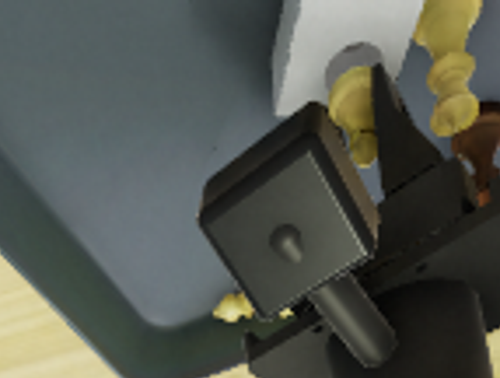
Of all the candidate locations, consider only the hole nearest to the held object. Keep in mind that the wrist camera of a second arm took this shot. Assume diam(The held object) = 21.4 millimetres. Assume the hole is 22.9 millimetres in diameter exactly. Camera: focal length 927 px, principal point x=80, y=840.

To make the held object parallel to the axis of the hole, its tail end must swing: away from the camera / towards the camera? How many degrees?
away, 2°
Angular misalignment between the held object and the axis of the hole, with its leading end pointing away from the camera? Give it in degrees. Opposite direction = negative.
2
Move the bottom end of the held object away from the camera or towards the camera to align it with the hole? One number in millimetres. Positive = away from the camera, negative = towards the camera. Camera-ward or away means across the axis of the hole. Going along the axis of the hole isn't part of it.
0.4
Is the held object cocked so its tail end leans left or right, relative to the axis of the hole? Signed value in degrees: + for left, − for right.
-5
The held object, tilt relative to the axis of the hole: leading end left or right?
left
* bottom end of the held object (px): x=354, y=92
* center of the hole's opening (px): x=353, y=70
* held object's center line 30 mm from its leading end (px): x=366, y=155
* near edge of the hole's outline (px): x=351, y=44
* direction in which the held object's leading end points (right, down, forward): [-0.10, -0.98, 0.19]
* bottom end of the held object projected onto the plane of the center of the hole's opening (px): x=353, y=70
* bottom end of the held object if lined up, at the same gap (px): x=355, y=92
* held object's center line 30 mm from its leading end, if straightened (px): x=359, y=160
